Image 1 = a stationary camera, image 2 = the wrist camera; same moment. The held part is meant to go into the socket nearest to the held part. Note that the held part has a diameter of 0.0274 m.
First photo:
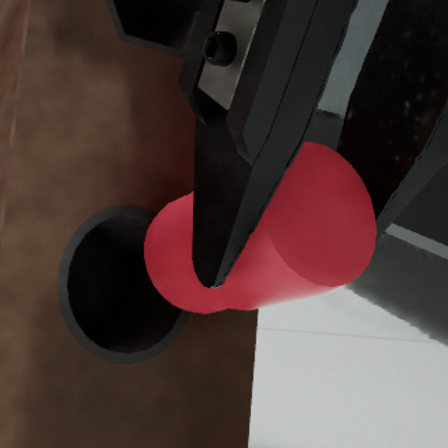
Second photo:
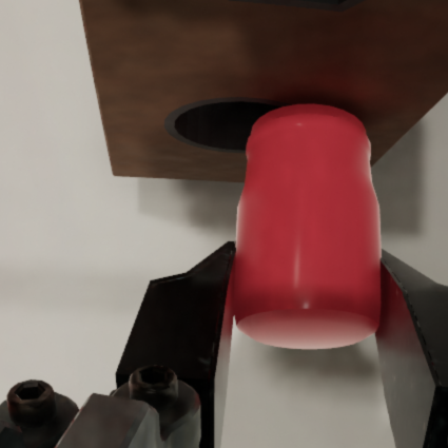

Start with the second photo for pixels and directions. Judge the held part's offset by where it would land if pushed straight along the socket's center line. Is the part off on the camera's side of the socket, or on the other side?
the camera's side
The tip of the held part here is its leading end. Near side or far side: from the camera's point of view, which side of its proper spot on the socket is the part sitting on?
Near side
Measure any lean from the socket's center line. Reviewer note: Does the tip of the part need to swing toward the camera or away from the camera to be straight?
The tip needs to swing 10° toward the camera.
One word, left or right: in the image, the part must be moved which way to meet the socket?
left
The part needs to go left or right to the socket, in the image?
Left
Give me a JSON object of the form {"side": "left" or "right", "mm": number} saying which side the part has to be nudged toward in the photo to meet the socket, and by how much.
{"side": "left", "mm": 13.8}
